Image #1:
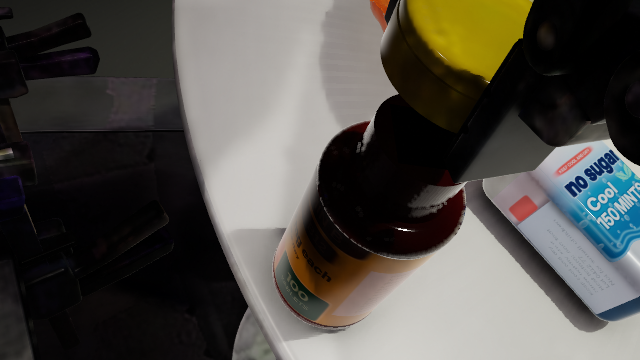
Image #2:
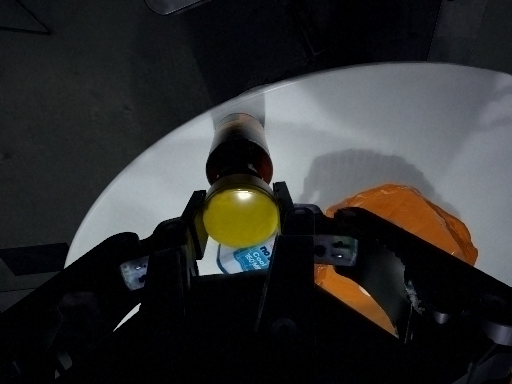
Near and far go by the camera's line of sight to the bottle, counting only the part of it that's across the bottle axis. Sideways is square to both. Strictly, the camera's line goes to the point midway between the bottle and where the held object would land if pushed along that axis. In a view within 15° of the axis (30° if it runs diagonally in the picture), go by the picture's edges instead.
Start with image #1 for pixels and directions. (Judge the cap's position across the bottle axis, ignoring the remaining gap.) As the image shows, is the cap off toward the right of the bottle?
No
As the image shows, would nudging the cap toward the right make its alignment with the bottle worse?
No
